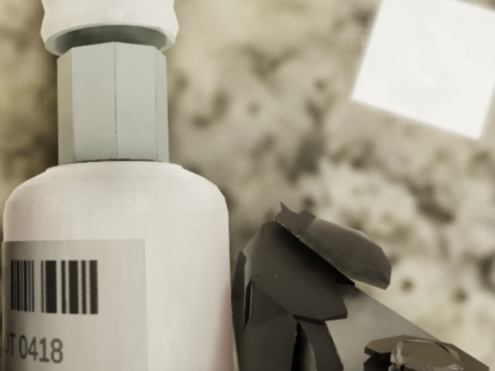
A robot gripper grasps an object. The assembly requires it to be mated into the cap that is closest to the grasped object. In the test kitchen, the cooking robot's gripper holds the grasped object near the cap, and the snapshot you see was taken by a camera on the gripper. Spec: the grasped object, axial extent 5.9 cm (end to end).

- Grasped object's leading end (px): (111, 58)
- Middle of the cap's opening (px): (109, 43)
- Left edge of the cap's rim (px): (51, 46)
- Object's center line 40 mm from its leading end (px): (117, 330)
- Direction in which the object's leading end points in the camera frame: [-0.02, -1.00, 0.09]
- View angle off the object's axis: 74.2°
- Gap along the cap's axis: 2.8 mm
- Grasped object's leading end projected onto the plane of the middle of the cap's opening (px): (111, 40)
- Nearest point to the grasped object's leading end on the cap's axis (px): (110, 61)

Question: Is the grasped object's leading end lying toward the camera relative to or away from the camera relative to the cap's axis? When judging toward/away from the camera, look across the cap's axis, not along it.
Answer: Toward

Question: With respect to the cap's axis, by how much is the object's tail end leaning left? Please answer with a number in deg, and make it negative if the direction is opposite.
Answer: 0.7

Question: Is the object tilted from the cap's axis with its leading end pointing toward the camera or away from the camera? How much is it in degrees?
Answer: 0.0°

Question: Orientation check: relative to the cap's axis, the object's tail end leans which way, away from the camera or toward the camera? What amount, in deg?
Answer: 0.0°
